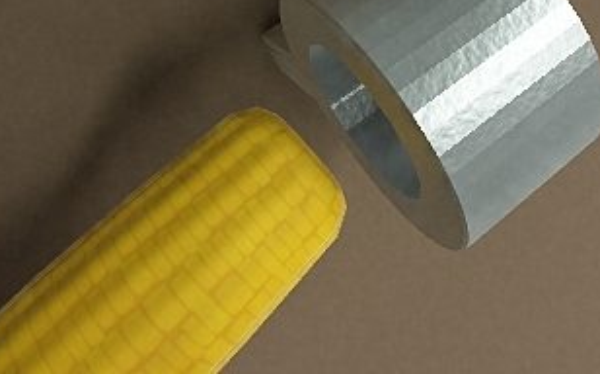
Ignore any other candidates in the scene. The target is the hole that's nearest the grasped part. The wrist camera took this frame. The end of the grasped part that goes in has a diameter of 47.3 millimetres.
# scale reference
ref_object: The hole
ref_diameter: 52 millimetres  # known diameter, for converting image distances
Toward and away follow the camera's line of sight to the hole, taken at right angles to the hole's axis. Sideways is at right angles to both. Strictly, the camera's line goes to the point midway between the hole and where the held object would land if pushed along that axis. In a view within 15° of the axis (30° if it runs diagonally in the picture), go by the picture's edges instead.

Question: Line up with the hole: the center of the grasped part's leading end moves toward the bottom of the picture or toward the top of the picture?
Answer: Down
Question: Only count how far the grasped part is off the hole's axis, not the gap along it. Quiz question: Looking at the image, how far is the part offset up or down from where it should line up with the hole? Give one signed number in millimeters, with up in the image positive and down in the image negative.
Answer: +2 mm
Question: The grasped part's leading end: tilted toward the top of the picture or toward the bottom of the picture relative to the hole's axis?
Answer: Up
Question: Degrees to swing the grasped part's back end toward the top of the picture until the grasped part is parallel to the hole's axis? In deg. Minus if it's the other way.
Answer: 8
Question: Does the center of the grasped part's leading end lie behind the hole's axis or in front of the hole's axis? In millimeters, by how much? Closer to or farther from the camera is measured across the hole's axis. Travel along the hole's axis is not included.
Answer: Can't tell exactly from this view: probably between 5 mm in front and 6 mm behind. A closer look or another angle would help.
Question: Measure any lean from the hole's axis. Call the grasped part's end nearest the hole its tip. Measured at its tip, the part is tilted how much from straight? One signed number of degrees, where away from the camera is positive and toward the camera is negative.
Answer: -4°
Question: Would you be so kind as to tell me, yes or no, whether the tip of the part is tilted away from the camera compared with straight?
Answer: No
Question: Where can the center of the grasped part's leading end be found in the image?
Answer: (308, 148)
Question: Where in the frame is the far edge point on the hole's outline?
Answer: (346, 130)
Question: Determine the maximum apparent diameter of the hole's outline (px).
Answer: 184
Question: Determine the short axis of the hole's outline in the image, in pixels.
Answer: 41
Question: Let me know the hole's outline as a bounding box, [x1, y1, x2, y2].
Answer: [309, 45, 420, 198]
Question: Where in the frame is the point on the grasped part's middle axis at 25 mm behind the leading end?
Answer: (242, 212)
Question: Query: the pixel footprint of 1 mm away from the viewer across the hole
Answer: 0.8
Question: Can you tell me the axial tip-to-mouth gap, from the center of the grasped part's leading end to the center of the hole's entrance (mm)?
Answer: 16
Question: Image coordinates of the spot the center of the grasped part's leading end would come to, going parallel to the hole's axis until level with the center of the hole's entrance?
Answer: (353, 116)
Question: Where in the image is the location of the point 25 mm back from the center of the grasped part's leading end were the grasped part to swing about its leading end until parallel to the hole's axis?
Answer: (234, 201)
